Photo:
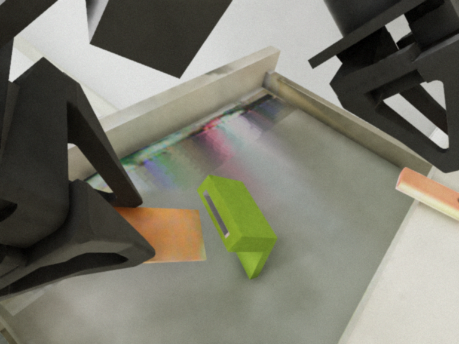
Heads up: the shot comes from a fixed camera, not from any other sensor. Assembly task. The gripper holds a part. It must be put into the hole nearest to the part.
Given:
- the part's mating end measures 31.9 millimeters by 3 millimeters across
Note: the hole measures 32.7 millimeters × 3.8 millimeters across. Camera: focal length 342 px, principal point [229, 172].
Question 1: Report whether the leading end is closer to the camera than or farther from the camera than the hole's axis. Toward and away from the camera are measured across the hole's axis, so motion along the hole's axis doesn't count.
farther
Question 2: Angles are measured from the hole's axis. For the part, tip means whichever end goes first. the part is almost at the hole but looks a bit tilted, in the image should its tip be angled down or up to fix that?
its tip should be angled down.
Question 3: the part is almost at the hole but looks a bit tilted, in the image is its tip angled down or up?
its tip is angled up.
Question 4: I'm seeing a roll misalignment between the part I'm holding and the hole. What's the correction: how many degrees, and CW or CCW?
17° CCW
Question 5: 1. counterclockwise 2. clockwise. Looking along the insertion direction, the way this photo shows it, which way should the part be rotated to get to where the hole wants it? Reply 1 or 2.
1
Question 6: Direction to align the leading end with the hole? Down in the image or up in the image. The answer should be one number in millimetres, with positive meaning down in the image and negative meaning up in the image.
-13.9
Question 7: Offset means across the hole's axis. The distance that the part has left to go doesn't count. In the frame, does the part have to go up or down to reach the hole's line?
It has to go up in the frame.
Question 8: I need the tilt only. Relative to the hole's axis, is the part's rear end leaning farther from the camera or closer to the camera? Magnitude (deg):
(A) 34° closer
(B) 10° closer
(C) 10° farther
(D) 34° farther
C
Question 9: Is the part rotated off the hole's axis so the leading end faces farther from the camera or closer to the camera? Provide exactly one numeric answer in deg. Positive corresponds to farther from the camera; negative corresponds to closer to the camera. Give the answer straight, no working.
-10
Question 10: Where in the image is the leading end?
[201, 234]
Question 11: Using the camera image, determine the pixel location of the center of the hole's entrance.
[215, 212]
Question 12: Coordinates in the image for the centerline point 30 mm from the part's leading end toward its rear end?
[156, 234]
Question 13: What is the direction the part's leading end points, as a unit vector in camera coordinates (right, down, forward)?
[0.81, 0.11, 0.57]
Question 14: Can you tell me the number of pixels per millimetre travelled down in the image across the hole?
1.6
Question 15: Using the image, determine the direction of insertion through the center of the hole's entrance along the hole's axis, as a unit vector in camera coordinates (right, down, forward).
[0.70, 0.16, 0.70]
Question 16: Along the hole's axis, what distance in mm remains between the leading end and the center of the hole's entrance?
3.3 mm
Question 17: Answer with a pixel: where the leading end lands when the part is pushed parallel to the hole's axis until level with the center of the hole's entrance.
[205, 234]
